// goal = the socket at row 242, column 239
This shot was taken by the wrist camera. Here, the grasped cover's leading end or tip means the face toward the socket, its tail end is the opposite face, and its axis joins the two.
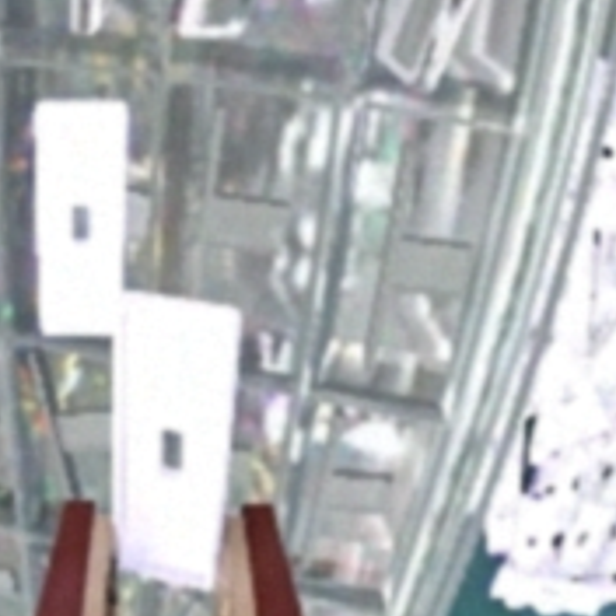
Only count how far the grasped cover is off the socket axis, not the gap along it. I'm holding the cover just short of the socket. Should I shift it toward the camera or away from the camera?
I should shift it toward the camera.
